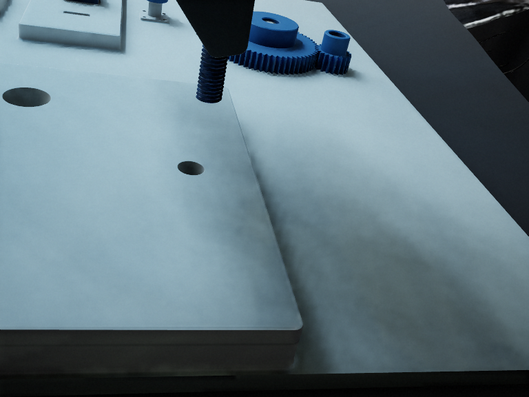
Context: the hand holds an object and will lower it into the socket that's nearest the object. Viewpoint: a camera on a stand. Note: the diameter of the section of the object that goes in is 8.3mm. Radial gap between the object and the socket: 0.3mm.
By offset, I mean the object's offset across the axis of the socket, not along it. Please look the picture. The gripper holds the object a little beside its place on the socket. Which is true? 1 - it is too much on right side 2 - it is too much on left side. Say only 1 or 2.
1
